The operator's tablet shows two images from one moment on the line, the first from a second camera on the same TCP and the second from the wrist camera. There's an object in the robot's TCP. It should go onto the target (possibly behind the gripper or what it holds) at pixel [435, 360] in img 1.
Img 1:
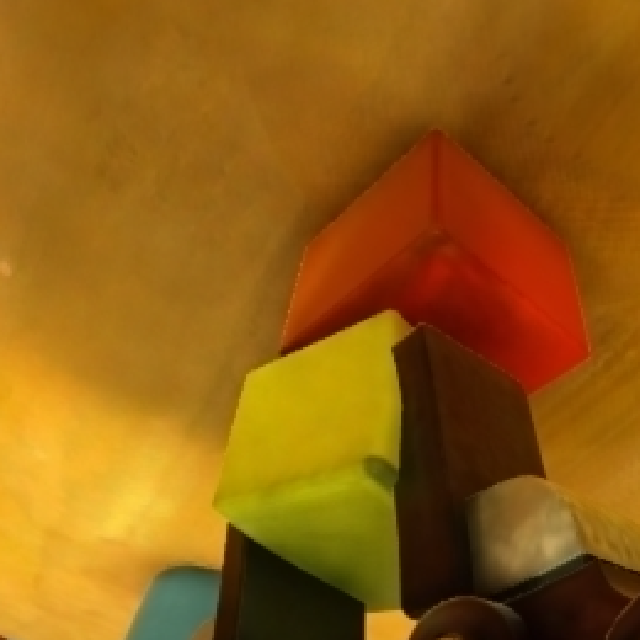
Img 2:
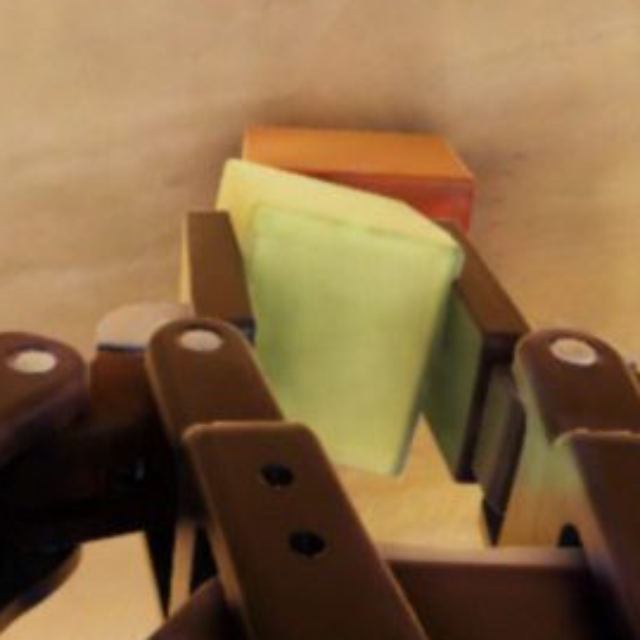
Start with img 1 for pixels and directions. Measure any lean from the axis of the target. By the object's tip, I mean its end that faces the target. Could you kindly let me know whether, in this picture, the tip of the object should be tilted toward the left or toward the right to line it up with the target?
The tip should be tilted toward the left.
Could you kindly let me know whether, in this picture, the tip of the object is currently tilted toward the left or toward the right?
The tip is tilted toward the right.
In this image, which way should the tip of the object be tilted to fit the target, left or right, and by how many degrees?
Left, 5 degrees
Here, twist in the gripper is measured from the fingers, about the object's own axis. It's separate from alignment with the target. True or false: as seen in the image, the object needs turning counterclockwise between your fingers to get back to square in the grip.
True
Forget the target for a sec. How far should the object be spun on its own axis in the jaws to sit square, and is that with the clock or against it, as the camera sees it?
8 degrees against the clock
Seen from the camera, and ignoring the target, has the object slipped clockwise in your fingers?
Yes
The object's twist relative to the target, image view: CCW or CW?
CW
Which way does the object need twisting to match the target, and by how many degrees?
Counterclockwise, 9°
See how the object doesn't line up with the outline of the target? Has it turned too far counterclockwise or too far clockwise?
clockwise
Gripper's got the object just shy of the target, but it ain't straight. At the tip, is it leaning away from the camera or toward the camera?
Away
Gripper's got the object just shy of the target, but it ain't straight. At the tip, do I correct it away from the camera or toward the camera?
Toward
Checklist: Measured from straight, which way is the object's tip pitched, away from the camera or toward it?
The tip is pitched 3° away from the camera.
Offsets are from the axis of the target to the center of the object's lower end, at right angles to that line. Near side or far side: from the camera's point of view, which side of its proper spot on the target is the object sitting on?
Far side
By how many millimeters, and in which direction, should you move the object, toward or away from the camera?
5.6 mm toward the camera
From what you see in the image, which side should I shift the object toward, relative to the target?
The right
